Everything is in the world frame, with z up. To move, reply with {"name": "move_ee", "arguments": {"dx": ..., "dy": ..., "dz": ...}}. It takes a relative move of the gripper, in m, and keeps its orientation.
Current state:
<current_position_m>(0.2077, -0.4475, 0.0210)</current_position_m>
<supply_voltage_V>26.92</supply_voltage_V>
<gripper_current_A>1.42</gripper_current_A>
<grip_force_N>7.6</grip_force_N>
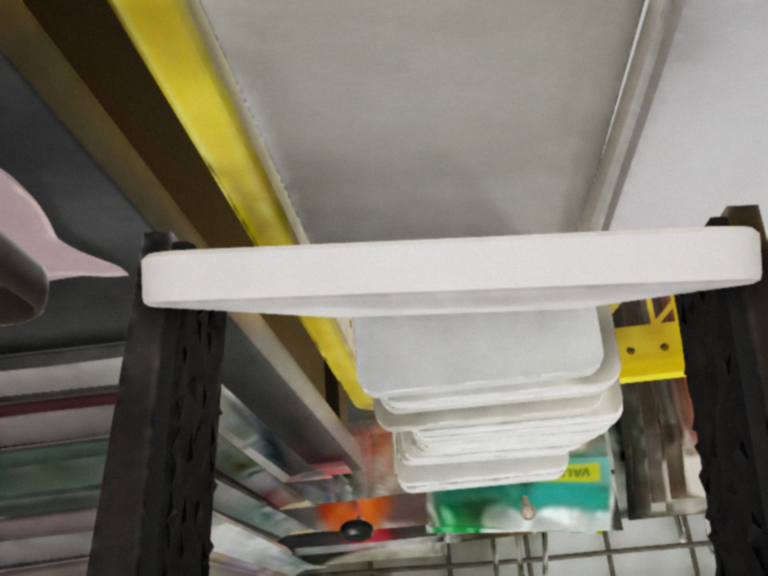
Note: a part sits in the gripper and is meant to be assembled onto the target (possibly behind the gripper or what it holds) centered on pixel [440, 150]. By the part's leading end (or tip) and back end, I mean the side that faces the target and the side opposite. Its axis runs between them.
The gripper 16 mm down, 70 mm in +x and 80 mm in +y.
{"name": "move_ee", "arguments": {"dx": 0.0700, "dy": 0.0800, "dz": -0.0160}}
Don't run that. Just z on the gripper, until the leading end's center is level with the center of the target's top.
{"name": "move_ee", "arguments": {"dx": 0.0000, "dy": 0.0000, "dz": -0.0287}}
